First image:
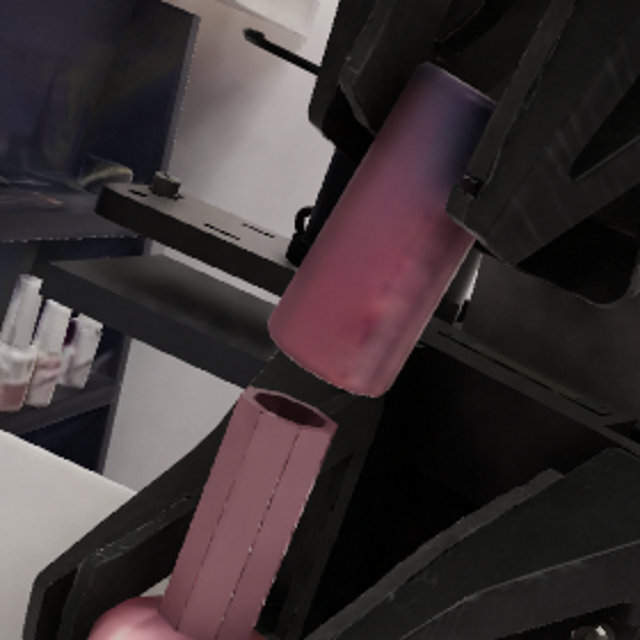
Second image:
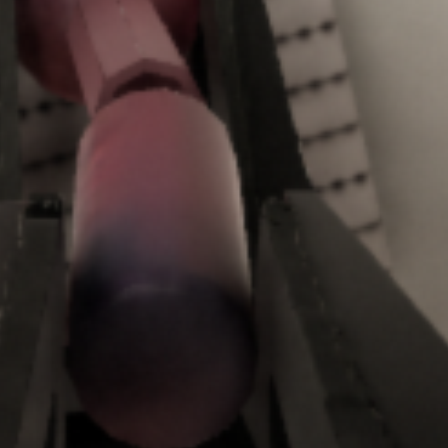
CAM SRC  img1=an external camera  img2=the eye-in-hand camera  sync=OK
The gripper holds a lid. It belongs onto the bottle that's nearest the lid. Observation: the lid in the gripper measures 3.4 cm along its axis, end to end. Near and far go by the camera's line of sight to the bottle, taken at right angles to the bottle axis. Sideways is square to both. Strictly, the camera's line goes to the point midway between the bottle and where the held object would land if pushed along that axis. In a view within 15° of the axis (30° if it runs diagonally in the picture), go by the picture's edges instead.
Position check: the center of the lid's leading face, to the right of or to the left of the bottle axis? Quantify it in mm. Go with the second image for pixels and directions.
1.4 mm left
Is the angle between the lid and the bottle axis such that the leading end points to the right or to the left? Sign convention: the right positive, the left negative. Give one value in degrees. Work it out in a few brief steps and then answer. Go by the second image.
Leading end at [155, 162]
30 mm back along its center line: [161, 339]
If it were straight, that would be at [222, 325]
The difference has a component of 61.8 px to the left
At about 13.21 px/mm, that's 61.8 / 13.21 = 4.7 mm
Its rear end leans asin(4.7 / 30) = 9° that way, so its leading end points to the right
Final answer: 9
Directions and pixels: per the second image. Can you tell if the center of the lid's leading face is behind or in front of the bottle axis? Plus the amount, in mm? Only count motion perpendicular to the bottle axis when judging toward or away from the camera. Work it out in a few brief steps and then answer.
The second image: leading end at [155, 162], bottle at [150, 114]
The first image: leading end at [325, 362], bottle at [290, 409]
Let g be the gap along the axis, d the offset away from the second image's camera, and s the offset to the right in the second image
s ≈ -1.4 mm
In the second image it looks 4.5 mm out along the axis: 0.4 g + 0.92 d + 0.01 s = 4.5
In the first image it looks 6.6 mm out along the axis: 0.97 g + 0.25 d + 0.05 s = 6.6
Solving: g = 6.3 mm, d = 2.2 mm
Final answer: 2.2 mm behind
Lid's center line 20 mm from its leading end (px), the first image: [414, 208]
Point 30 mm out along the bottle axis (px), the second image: [211, 253]
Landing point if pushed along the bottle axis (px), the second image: [145, 137]
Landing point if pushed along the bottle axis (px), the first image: [305, 411]
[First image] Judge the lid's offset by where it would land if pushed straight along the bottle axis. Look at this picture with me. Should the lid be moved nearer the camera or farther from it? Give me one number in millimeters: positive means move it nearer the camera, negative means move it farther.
+1.9 mm
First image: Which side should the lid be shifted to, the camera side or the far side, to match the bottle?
The camera side, 1.9 mm.
